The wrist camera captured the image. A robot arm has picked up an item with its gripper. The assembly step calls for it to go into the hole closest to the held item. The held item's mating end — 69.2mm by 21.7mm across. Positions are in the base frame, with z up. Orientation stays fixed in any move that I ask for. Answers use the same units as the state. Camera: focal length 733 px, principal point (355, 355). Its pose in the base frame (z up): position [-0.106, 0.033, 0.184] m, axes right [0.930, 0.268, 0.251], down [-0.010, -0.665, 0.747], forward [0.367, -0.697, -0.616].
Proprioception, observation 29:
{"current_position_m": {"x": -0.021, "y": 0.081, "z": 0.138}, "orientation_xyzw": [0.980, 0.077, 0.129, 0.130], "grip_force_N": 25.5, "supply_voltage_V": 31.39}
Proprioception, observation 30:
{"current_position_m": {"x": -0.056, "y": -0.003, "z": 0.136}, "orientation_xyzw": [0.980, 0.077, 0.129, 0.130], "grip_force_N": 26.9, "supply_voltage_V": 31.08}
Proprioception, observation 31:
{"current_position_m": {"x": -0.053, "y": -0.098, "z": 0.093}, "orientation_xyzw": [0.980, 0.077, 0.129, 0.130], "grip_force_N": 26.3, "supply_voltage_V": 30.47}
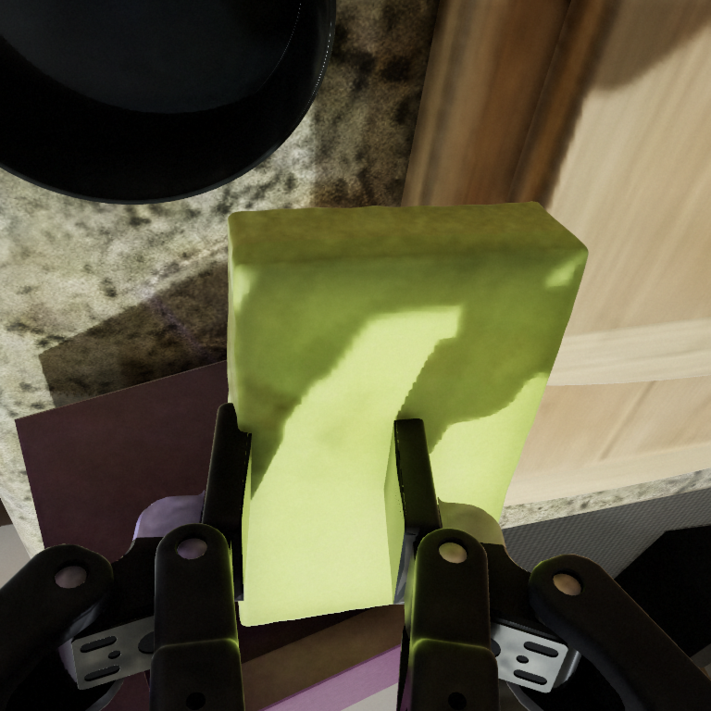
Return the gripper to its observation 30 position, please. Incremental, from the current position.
{"x": -0.003, "y": 0.095, "z": 0.043}
